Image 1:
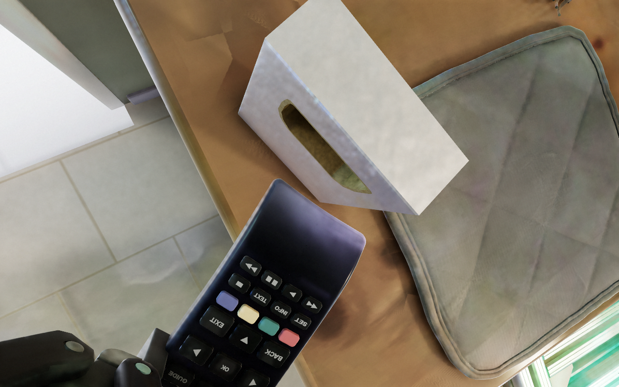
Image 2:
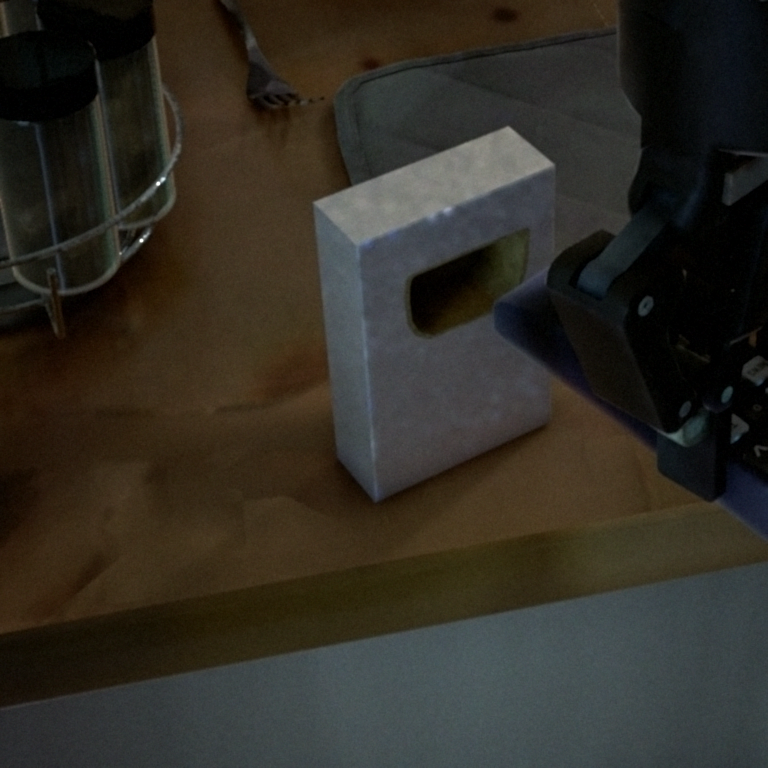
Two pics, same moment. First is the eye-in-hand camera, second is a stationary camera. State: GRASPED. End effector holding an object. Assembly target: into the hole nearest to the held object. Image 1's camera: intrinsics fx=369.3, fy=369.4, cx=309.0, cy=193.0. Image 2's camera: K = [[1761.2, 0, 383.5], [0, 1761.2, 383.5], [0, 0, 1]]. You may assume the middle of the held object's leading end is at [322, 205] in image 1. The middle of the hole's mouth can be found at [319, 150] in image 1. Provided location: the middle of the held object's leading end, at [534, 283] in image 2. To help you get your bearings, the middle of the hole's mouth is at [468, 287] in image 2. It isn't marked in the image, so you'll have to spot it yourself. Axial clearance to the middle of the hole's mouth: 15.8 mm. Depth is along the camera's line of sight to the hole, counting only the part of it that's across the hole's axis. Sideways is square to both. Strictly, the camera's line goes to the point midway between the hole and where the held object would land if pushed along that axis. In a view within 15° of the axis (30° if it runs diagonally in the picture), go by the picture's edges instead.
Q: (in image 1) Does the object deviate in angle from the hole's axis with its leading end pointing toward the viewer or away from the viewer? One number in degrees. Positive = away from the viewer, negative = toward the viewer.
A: -10
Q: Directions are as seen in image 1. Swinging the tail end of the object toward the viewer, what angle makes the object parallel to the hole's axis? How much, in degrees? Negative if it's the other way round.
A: 10
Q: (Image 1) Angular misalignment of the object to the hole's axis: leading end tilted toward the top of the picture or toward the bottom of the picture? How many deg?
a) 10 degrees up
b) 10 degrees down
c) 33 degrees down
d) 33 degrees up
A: a
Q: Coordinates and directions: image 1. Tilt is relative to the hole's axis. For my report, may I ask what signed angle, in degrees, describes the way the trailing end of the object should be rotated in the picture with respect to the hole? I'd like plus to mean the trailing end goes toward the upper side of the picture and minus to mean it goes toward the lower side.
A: +10°
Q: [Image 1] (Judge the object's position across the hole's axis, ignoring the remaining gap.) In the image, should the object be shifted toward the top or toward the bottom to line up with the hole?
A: Toward the top
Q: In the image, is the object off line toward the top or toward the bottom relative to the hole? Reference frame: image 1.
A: Toward the bottom
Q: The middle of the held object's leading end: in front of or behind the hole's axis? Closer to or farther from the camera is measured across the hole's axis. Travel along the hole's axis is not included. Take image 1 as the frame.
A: In front
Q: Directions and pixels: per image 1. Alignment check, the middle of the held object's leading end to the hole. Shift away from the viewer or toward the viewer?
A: Away
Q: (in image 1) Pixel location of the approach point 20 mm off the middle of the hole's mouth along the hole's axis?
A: [285, 184]
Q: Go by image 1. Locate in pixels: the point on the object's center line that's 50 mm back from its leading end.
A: [249, 309]
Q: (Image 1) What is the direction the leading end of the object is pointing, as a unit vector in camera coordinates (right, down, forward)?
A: [0.57, -0.82, 0.00]
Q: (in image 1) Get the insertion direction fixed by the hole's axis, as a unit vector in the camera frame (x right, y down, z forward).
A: [0.70, -0.70, 0.17]
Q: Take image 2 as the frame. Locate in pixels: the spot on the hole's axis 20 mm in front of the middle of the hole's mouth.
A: [501, 319]
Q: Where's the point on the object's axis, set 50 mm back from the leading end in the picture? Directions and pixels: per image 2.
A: [650, 370]
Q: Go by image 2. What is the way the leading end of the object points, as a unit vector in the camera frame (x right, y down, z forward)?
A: [-0.68, -0.57, 0.47]
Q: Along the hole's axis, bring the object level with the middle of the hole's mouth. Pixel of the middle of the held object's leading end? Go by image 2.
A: [507, 259]
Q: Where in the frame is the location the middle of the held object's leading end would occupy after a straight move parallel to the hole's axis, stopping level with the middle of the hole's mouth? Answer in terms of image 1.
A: [349, 178]
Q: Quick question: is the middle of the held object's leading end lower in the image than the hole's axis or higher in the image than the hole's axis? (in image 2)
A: Higher
